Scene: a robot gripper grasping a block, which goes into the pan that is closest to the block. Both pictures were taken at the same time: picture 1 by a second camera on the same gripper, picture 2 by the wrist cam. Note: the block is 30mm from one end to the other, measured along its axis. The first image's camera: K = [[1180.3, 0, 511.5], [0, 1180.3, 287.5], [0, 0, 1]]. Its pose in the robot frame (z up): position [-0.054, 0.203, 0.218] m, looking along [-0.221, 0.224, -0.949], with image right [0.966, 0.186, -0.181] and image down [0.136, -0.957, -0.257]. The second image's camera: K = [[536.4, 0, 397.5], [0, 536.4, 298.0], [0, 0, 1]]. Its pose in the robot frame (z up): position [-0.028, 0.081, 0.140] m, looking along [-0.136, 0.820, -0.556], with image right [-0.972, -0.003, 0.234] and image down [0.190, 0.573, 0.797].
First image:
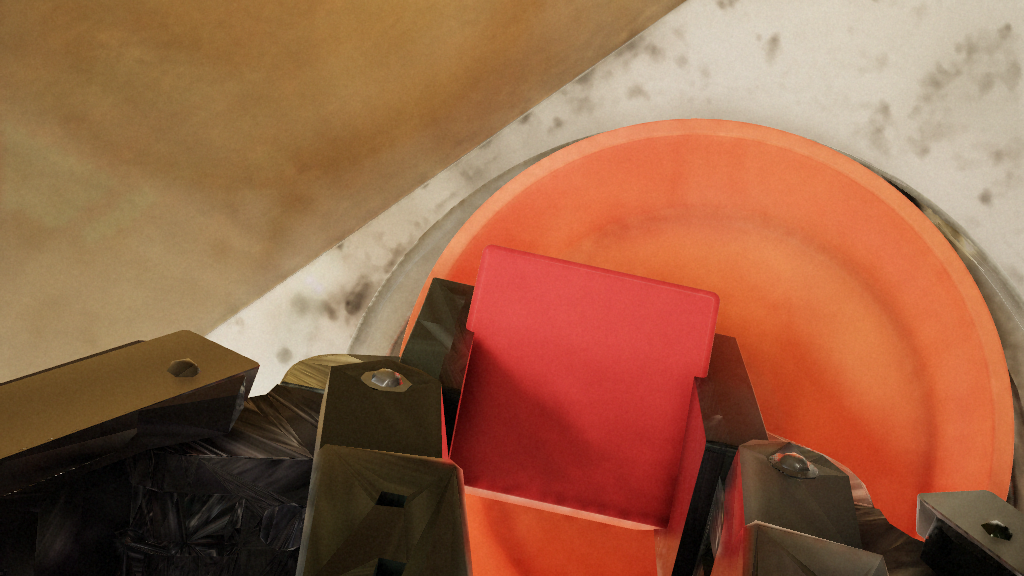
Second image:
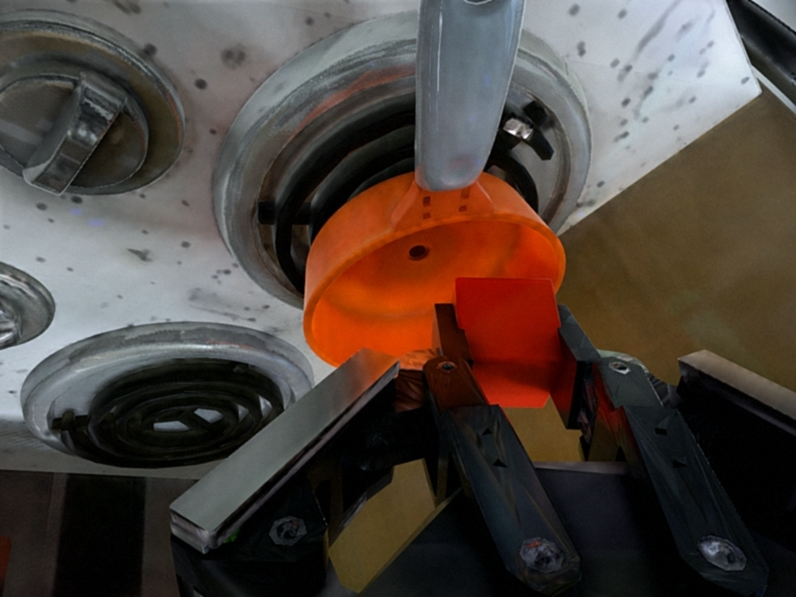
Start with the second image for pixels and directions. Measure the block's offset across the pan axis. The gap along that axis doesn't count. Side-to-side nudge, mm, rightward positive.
-18.1 mm
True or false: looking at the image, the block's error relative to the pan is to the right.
True
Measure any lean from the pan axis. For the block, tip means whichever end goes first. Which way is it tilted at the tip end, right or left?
right
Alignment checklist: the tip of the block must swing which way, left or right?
left
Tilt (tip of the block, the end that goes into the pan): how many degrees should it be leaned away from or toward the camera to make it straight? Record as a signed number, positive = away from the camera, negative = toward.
-5°
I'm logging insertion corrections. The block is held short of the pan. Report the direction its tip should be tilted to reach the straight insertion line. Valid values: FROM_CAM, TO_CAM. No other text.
TO_CAM
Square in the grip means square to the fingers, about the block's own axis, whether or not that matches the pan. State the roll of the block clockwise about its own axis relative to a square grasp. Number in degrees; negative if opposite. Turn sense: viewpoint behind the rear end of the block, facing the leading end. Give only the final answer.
0
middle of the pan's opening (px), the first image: (686,404)
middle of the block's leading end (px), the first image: (558,407)
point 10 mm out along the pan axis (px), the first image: (684,392)
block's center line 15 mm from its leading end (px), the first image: (568,396)
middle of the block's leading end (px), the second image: (495,304)
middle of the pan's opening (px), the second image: (437,307)
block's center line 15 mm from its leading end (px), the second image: (500,343)
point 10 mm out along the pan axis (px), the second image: (446,332)
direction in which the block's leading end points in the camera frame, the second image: [0.01, -0.81, 0.59]
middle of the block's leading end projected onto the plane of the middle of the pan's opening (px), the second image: (489,290)
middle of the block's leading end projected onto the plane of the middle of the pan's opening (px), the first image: (563,414)
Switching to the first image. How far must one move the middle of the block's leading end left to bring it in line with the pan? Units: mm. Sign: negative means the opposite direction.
-18.1
